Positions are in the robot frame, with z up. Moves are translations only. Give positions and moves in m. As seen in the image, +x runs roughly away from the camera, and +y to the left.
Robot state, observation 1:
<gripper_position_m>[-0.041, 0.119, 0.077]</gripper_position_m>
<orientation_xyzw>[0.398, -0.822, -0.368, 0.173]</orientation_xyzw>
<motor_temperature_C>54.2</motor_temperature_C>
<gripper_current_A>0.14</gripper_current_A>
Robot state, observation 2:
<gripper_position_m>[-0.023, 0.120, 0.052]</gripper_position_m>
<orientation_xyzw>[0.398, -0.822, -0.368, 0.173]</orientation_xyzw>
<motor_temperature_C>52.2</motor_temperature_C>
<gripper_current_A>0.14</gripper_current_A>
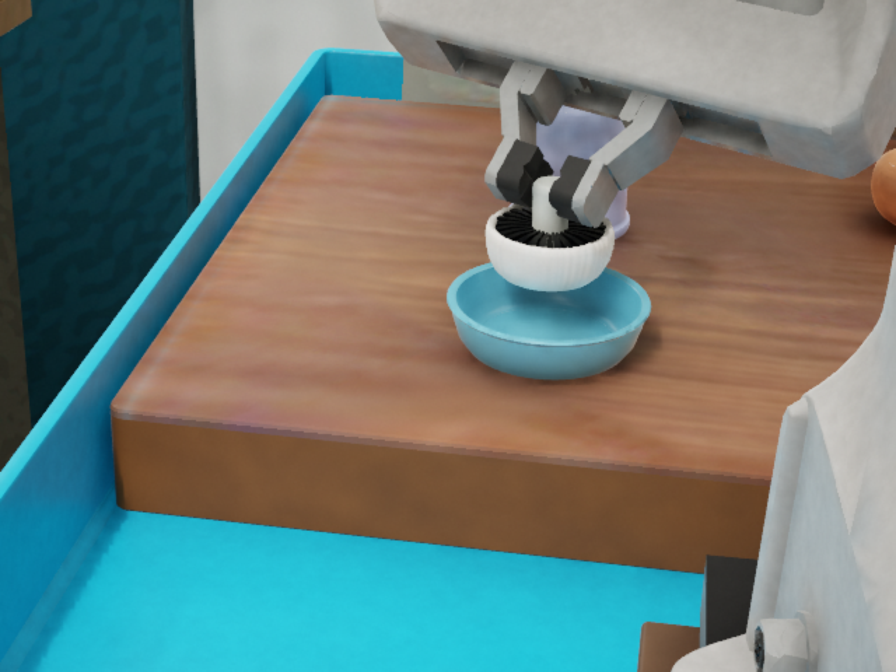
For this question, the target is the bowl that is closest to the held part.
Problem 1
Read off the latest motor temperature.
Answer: 52.2 C

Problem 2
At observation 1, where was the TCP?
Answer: [-0.041, 0.119, 0.077]

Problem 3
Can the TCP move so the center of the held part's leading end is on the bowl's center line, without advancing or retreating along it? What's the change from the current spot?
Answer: [-0.009, 0.000, 0.000]

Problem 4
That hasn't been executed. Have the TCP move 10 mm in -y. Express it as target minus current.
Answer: [0.000, -0.010, 0.000]
